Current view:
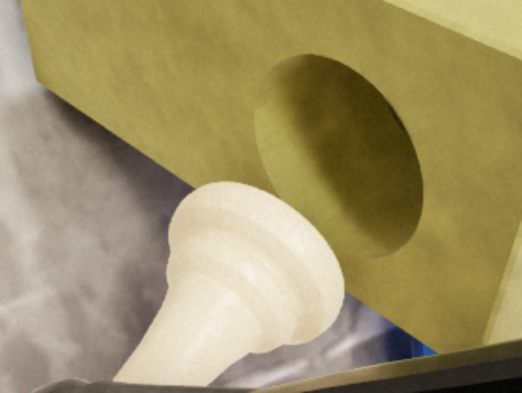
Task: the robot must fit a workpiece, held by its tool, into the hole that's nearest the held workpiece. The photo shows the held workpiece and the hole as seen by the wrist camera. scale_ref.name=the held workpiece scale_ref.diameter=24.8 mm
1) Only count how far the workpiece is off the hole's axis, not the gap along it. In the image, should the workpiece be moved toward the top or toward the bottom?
Top

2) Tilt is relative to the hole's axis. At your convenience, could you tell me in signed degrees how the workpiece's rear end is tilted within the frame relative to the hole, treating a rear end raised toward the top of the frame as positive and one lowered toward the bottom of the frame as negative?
-13.6°

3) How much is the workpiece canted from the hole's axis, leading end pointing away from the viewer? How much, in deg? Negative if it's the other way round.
3.1

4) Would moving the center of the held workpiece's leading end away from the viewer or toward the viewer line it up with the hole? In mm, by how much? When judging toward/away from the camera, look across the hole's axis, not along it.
9.2 mm toward
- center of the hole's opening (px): (332,161)
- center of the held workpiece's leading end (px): (262,254)
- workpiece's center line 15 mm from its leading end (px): (197,334)
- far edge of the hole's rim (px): (280,198)
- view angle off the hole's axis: 51.9°
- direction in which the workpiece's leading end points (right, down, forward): [0.60, -0.69, 0.40]
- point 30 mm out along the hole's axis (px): (147,282)

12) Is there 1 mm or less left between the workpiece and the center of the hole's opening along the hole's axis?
no
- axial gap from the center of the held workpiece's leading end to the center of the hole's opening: 10.0 mm
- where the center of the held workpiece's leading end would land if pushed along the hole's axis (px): (316,218)
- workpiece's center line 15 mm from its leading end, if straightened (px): (176,314)
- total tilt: 14.0°
